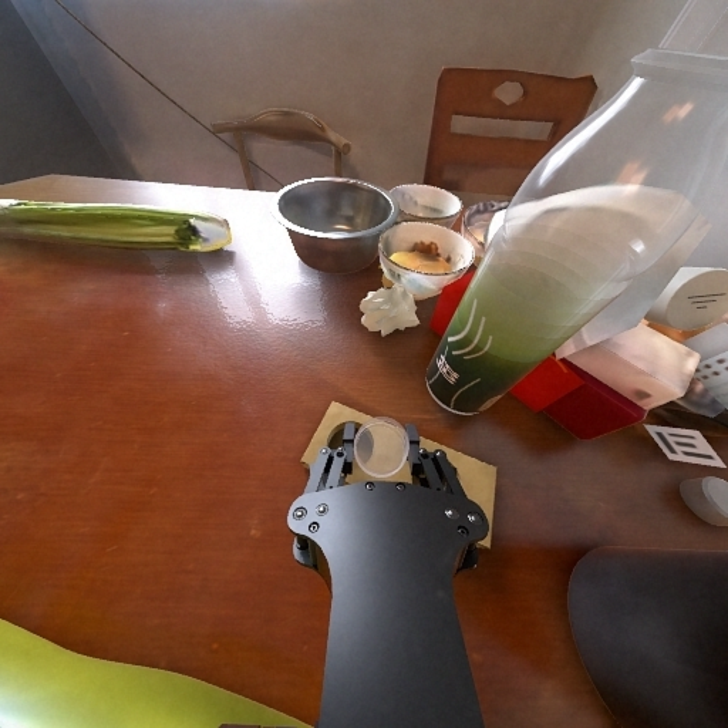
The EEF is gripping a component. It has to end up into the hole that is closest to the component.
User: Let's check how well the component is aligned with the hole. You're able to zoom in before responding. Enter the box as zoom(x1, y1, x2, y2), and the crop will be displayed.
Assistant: zoom(290, 400, 450, 560)
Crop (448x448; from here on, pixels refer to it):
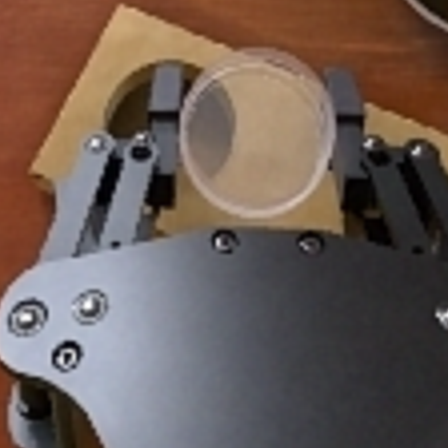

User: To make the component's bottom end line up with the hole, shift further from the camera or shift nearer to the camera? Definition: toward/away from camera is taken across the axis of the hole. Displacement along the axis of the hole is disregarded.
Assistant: Further

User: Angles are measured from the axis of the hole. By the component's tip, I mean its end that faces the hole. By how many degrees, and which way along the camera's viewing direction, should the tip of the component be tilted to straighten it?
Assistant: 4.3° toward the camera

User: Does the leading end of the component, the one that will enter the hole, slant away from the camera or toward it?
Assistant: away
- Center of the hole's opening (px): [169, 123]
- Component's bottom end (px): [252, 141]
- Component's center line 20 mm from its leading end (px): [258, 124]
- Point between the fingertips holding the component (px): [253, 101]
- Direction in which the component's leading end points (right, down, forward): [-0.01, 0.51, 0.86]
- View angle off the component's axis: 11.7 degrees
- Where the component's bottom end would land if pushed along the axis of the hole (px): [244, 159]
